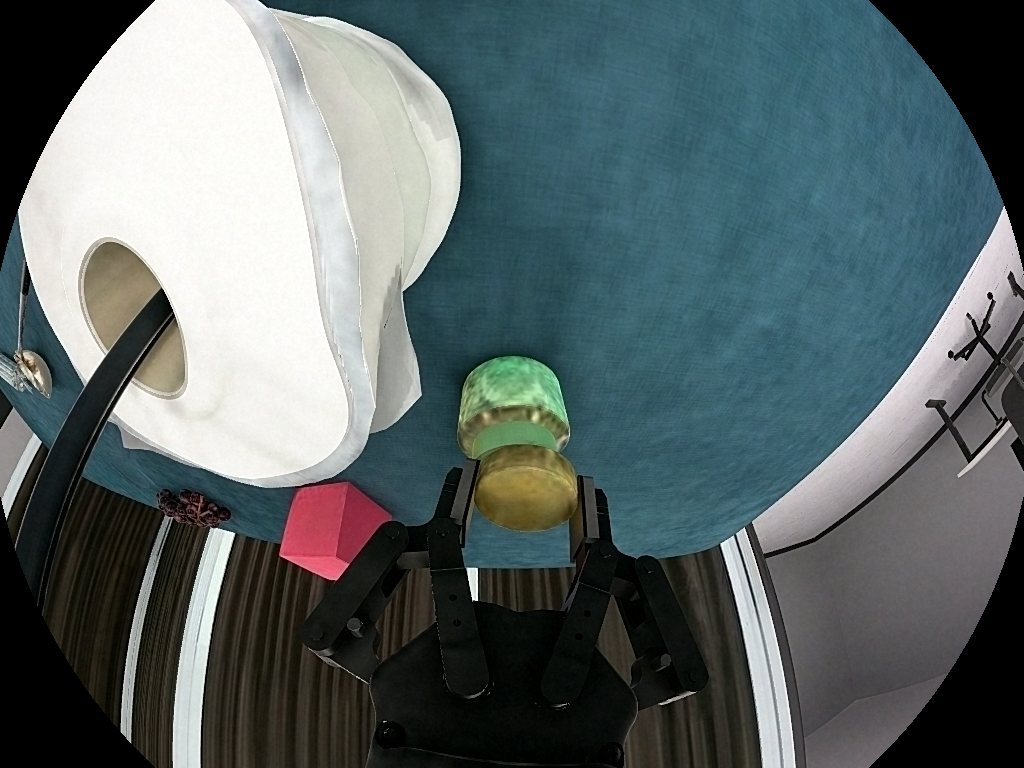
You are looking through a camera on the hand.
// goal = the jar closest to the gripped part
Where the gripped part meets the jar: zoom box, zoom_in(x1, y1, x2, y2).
zoom_in(430, 350, 630, 550)
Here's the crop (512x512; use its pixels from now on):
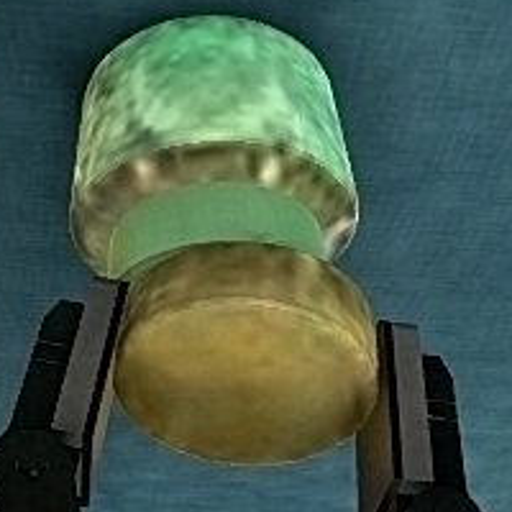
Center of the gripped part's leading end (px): [249, 332]
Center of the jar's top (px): [219, 304]
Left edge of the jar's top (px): [108, 310]
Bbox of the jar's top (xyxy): [106, 240, 329, 356]
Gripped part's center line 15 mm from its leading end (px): [243, 395]
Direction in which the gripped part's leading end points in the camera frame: [0.10, -0.54, 0.83]
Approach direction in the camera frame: [-0.04, -0.71, 0.70]
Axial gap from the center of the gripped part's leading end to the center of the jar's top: 6.2 mm
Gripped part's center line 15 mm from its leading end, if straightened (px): [254, 405]
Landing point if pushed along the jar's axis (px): [246, 304]
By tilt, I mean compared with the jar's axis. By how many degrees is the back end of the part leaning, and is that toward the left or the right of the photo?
7°, toward the left.
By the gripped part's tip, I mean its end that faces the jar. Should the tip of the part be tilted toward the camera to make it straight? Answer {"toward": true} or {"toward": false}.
{"toward": true}
